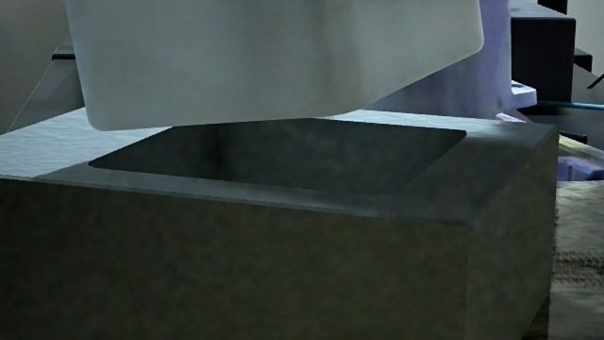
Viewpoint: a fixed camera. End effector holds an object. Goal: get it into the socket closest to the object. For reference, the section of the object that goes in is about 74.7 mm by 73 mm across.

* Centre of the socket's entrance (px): (289, 147)
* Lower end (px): (294, 89)
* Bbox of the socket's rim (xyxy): [77, 110, 472, 197]
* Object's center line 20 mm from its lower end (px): (279, 7)
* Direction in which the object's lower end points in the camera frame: [0.17, 0.96, 0.21]
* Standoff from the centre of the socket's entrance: 15 mm
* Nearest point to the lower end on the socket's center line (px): (289, 86)
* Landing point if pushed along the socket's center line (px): (293, 150)
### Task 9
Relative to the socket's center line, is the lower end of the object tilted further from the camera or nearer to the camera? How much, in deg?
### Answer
Nearer, 1.1 deg
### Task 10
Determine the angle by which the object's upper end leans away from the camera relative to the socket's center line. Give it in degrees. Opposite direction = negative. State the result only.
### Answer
1.1
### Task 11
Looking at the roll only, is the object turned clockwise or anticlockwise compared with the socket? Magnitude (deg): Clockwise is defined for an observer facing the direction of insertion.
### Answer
Clockwise, 11.2 deg
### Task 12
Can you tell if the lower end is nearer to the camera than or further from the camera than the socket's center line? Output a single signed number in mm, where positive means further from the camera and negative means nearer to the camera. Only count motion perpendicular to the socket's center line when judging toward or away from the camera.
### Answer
-4
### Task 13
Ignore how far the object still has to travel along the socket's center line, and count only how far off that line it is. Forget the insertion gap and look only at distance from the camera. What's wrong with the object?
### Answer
Too close to the camera.
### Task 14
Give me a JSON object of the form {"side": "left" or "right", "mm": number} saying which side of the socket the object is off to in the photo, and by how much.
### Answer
{"side": "right", "mm": 1}
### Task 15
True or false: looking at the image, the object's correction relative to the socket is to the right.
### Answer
False
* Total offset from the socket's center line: 4 mm
